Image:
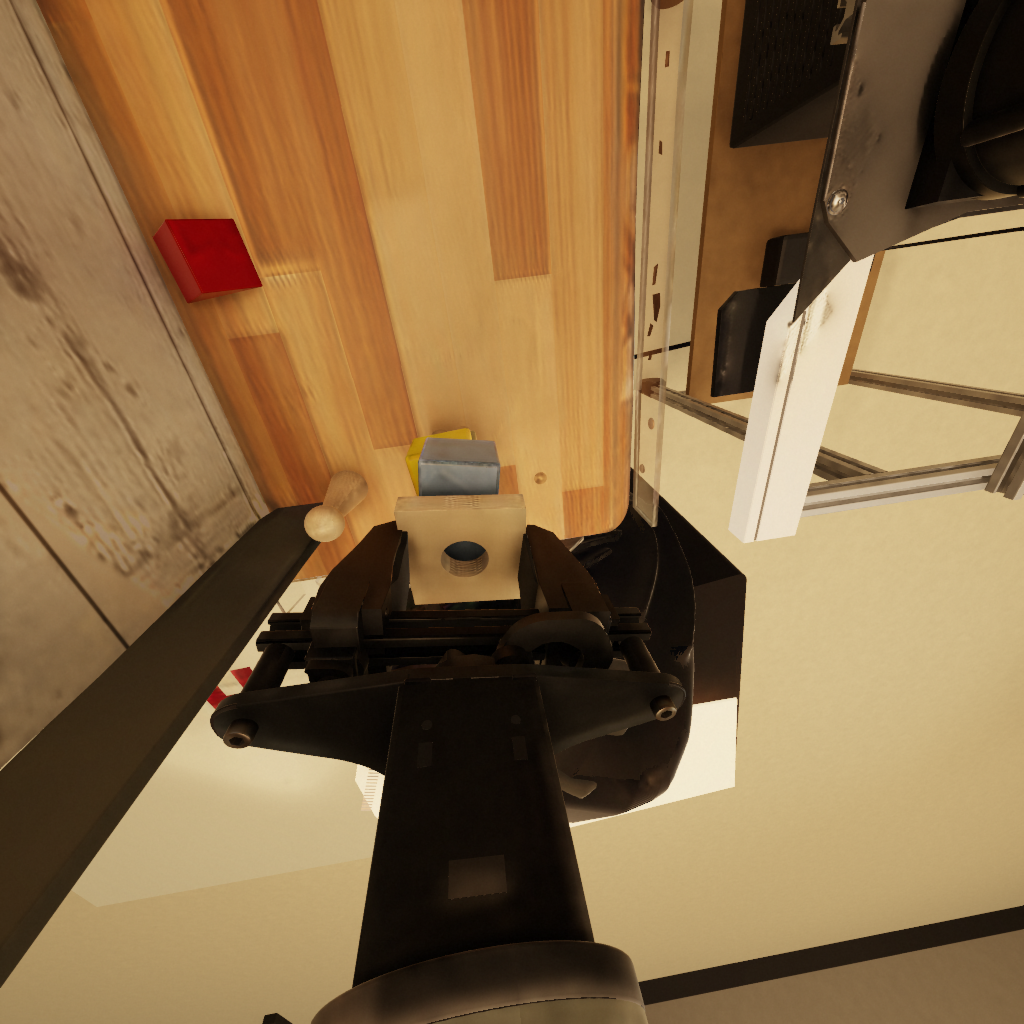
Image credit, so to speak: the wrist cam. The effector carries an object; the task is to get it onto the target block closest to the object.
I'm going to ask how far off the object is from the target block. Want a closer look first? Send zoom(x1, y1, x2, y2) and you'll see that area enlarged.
zoom(360, 390, 610, 640)
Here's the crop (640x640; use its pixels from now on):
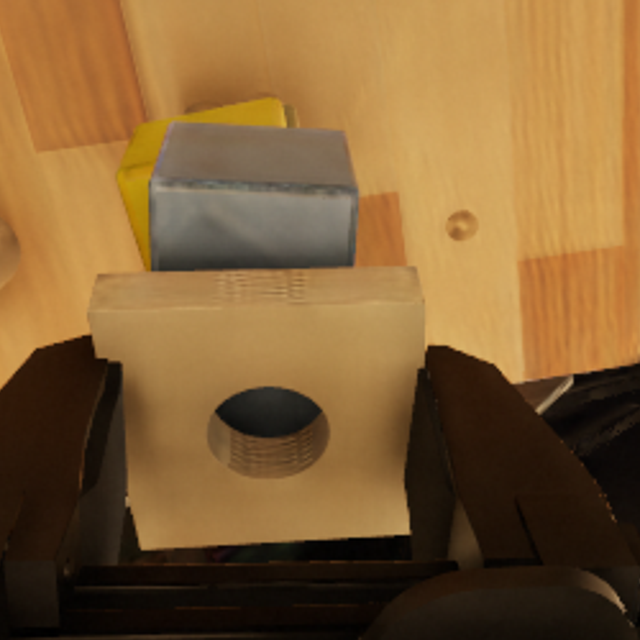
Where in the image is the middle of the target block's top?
[251, 373]
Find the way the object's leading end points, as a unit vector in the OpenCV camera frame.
[-0.10, -0.56, 0.82]
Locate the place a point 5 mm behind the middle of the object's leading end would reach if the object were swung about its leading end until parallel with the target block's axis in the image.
[271, 411]
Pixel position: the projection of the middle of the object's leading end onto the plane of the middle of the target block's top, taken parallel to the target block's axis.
[271, 373]
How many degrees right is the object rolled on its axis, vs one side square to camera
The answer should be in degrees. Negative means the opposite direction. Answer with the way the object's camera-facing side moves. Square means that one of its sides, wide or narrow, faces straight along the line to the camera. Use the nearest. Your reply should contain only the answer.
-4.4
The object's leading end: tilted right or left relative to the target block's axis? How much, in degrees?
Left, 0.2°
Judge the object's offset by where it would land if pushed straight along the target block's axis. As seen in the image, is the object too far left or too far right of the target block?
Too far right
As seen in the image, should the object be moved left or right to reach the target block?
Left
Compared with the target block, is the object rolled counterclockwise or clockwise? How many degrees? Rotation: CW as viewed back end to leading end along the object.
Counterclockwise, 6.1°
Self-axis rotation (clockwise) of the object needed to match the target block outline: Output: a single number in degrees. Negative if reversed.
6.1
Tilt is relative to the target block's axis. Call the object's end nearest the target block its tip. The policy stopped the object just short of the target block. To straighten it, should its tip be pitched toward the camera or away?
Its tip should be pitched away from the camera.
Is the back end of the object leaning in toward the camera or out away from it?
away
